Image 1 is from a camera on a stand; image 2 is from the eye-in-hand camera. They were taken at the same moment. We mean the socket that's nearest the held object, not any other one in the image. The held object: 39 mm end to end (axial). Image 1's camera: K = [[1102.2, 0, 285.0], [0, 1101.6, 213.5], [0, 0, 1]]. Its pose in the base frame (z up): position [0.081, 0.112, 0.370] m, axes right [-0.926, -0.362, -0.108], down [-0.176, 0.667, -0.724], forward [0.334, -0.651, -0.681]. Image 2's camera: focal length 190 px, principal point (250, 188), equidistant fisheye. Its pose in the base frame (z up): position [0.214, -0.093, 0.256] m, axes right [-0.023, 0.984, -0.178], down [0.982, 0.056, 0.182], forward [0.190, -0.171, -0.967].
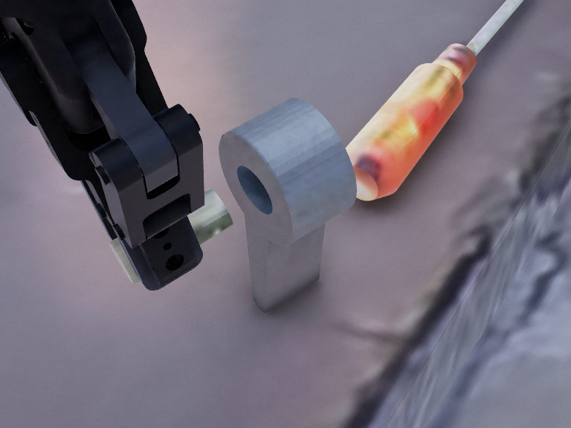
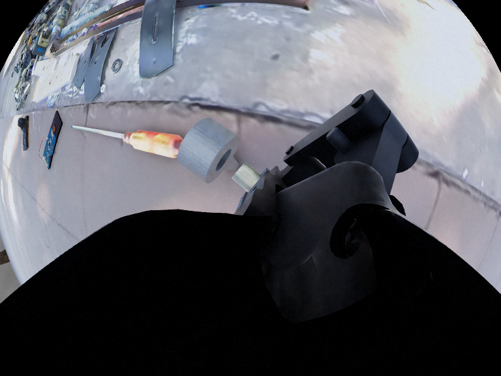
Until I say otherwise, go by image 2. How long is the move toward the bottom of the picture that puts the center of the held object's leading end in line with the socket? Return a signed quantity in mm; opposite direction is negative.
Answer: 0
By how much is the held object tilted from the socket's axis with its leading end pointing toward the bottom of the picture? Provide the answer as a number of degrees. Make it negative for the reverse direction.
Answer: -5
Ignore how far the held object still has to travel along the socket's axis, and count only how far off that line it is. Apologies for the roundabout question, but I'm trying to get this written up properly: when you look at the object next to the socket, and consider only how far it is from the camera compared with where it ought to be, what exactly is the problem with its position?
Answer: It's too close to the camera
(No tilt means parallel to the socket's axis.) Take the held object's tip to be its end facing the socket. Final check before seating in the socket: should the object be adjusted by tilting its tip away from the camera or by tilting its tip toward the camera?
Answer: It should be adjusted by tilting its tip 8° away from the camera.
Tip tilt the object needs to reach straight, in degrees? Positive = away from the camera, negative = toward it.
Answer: +8°
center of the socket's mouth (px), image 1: (254, 190)
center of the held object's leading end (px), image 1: (221, 206)
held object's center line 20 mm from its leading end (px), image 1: (170, 235)
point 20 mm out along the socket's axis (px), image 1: (207, 217)
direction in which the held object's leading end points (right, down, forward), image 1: [0.85, -0.49, 0.21]
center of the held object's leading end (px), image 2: (238, 169)
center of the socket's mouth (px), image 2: (223, 160)
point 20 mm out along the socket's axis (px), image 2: (244, 174)
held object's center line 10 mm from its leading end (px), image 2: (248, 178)
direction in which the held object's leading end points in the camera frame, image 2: [-0.76, -0.64, -0.10]
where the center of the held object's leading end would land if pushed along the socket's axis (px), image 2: (223, 159)
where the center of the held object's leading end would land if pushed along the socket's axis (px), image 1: (255, 187)
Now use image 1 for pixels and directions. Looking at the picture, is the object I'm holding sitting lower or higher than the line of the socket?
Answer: higher
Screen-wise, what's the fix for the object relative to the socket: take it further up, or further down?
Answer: Take it further down on the screen.
